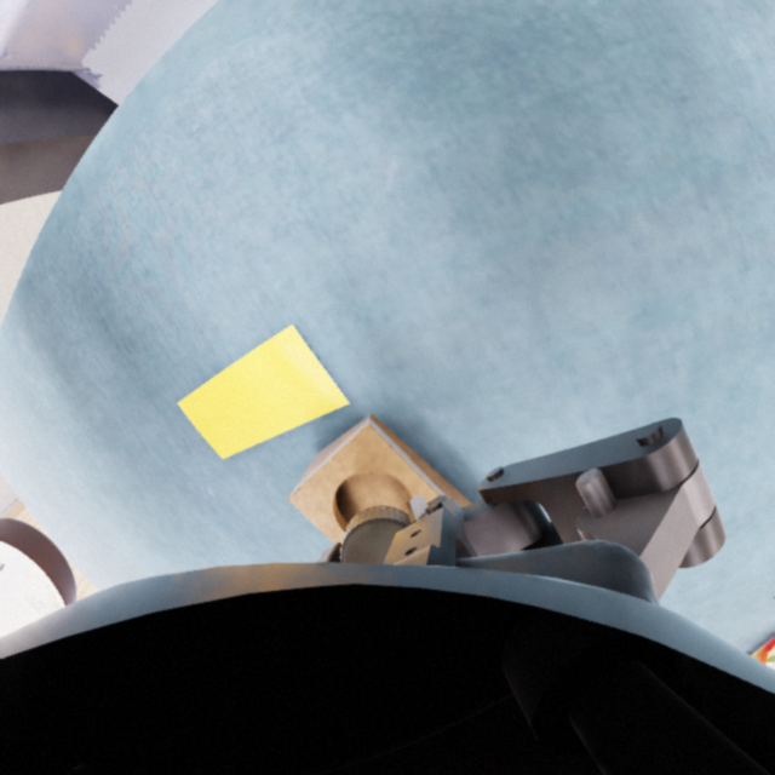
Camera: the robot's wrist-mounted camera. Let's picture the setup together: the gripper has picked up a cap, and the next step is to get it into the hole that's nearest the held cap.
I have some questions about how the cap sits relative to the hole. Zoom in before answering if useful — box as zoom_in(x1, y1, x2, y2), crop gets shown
zoom_in(280, 420, 480, 620)
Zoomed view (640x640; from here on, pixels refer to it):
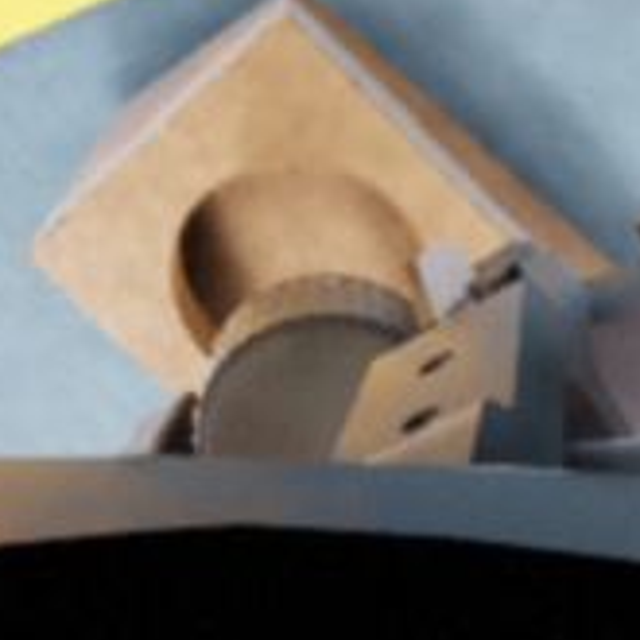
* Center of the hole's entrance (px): (299, 283)
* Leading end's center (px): (333, 395)
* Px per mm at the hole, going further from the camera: 6.7
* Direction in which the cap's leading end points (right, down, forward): [-0.02, 0.09, 1.00]
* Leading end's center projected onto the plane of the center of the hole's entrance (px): (331, 308)
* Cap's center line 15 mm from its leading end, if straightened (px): (335, 455)

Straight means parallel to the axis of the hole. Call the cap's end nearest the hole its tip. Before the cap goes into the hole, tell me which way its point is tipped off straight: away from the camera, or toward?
Away

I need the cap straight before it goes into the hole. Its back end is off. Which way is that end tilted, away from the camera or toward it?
Toward the camera.

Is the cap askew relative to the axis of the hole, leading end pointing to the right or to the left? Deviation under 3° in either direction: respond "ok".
ok

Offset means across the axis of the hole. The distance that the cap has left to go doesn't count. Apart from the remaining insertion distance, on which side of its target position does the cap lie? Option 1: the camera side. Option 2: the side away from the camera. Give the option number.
2

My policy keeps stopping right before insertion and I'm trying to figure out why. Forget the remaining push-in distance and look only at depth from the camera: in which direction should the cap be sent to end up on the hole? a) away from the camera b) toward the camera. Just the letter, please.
b
